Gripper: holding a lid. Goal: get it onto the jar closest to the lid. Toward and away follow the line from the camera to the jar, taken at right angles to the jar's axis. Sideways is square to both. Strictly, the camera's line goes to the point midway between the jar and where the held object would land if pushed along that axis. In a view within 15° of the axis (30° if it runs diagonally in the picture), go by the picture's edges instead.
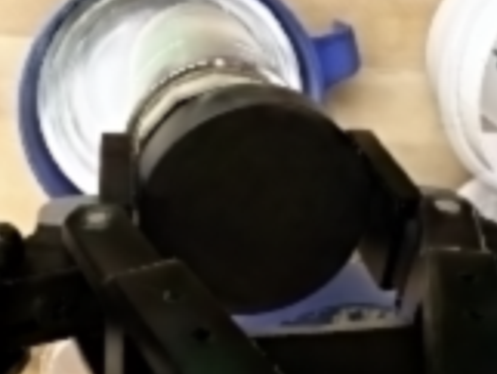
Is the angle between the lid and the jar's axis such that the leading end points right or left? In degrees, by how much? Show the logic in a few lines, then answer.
Leading end at [246, 191]
10 mm back along its center line: [255, 211]
If it were straight, that would be at [253, 211]
The difference has a component of 2.1 px right
At about 4.81 px/mm, that's 2.1 / 4.81 = 0.4 mm
Its rear end leans asin(0.4 / 10) = 2° that way, so its leading end points left
=> 2° left
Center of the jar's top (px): [223, 168]
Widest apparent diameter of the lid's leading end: 225 px
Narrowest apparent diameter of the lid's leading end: 199 px
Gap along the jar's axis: 17.4 mm
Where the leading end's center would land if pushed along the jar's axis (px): [237, 161]
